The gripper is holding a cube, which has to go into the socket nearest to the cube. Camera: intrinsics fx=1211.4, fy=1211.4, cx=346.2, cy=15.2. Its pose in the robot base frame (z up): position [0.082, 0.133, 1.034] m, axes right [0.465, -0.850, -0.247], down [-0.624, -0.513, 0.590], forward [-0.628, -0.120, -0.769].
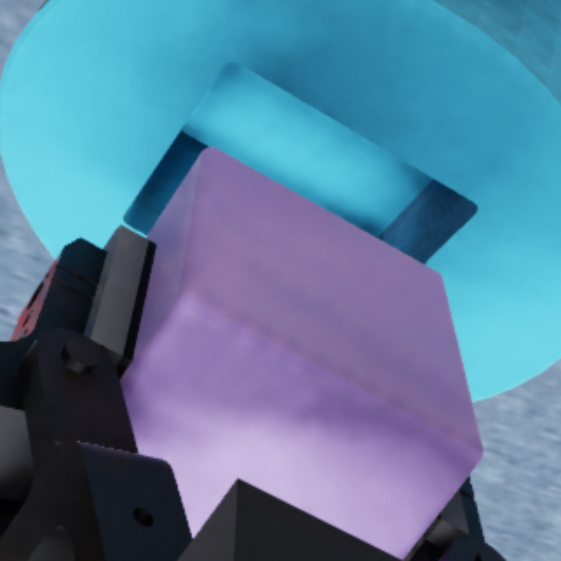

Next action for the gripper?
Tilt the cube's tail end 10 deg left and 24 deg to the far side, pivoting on its leading end. Roll it 2 deg counterclockwise, as seen from its tail end. Then push it straight in.
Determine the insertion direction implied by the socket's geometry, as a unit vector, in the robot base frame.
[0.00, 0.00, -1.00]
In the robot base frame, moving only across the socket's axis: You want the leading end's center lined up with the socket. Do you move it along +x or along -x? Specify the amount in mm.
-x, 1.2 mm
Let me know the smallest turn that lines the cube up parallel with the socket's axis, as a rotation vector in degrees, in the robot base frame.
[-5, -25, 0]
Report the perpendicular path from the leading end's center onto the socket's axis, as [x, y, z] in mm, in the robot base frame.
[-1.2, 0.4, 0.0]
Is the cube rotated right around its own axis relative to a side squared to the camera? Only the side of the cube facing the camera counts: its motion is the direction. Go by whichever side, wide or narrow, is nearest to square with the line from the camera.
Yes
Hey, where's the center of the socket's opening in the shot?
(290, 214)
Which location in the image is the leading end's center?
(252, 318)
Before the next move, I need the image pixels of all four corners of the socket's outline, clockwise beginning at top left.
(229, 58), (482, 207), (341, 345), (119, 220)
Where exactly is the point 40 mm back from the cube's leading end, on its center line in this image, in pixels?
(245, 462)
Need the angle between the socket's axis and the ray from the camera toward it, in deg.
49 deg
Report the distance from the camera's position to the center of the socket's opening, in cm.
24.6 cm
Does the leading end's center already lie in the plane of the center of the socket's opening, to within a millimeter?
No
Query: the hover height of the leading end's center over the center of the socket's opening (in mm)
27.1 mm
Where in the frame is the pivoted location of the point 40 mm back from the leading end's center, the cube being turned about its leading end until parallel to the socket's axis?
(174, 518)
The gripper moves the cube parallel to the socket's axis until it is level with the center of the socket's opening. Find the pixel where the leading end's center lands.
(294, 212)
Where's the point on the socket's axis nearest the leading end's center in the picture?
(248, 320)
